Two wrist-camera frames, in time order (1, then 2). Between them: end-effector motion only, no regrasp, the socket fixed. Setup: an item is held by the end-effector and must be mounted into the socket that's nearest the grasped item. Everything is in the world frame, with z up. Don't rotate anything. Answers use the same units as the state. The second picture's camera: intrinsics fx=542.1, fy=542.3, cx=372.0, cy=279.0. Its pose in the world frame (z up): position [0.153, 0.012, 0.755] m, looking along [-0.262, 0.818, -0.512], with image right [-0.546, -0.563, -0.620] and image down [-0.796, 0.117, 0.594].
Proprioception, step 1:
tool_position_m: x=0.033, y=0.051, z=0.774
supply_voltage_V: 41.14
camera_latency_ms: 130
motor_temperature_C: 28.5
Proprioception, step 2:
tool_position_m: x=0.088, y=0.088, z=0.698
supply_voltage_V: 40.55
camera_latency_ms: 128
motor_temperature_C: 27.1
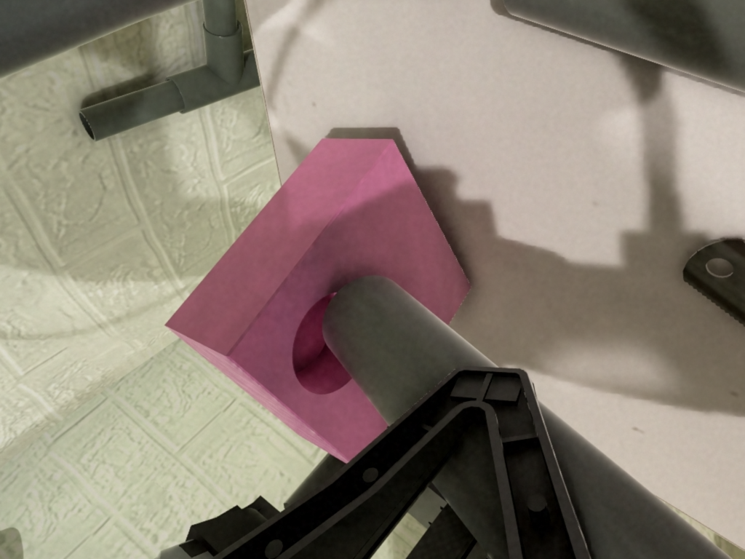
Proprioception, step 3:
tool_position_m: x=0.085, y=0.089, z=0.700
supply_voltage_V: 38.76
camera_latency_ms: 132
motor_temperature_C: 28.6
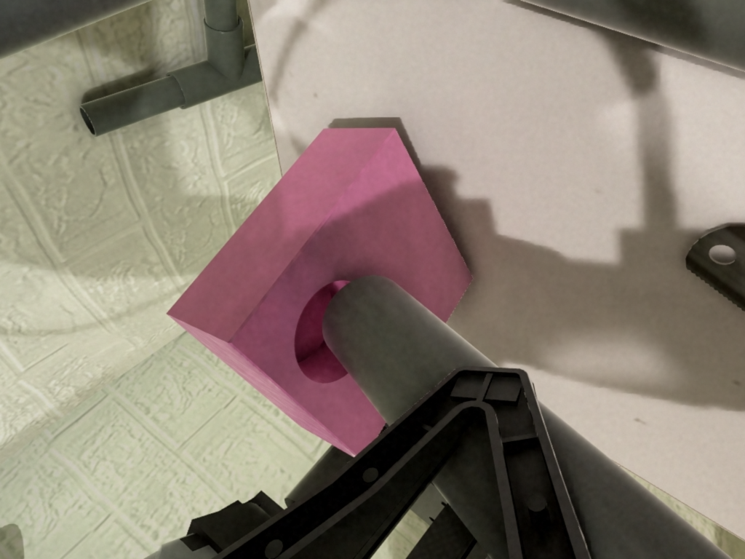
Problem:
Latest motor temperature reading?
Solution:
28.6 C
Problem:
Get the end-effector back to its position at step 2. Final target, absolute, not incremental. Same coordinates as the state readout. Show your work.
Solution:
Now at x=0.085, y=0.089, z=0.700
Move by x=0.003, y=-0.001, z=-0.002
x: 0.085 + 0.003 = 0.088
y: 0.089 - 0.001 = 0.088
z: 0.700 - 0.002 = 0.698
=> x=0.088, y=0.088, z=0.698
